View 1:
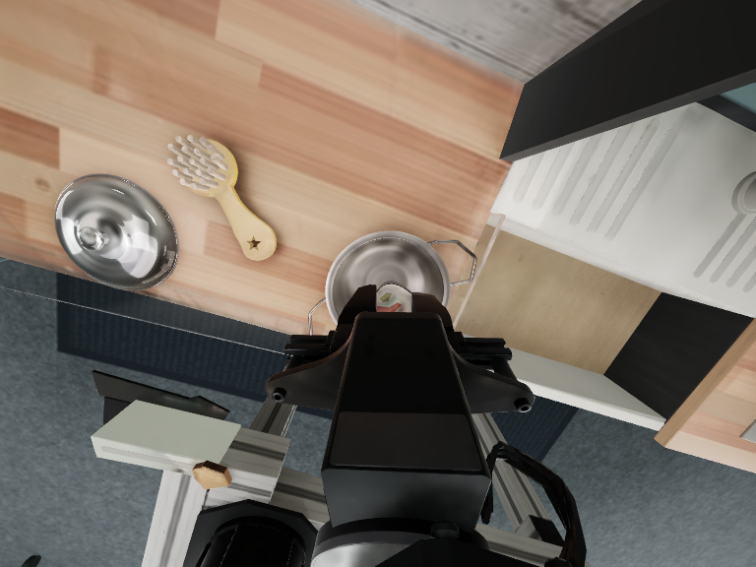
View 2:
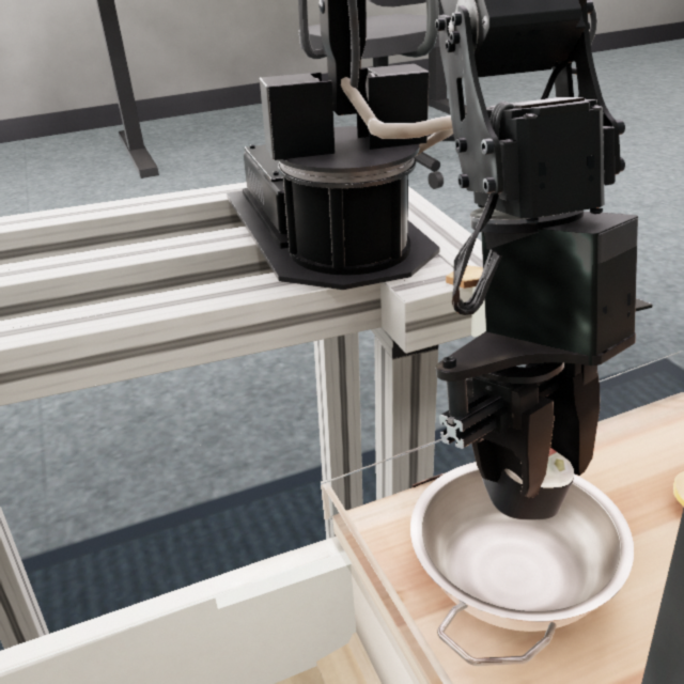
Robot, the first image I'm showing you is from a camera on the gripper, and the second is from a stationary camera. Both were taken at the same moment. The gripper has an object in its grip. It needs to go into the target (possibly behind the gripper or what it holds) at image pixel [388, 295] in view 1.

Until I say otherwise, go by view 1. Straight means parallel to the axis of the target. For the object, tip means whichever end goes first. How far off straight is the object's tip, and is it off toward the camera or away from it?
12°, away from the camera
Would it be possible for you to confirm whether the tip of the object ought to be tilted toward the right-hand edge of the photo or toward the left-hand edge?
It ought to be tilted toward the left-hand edge.
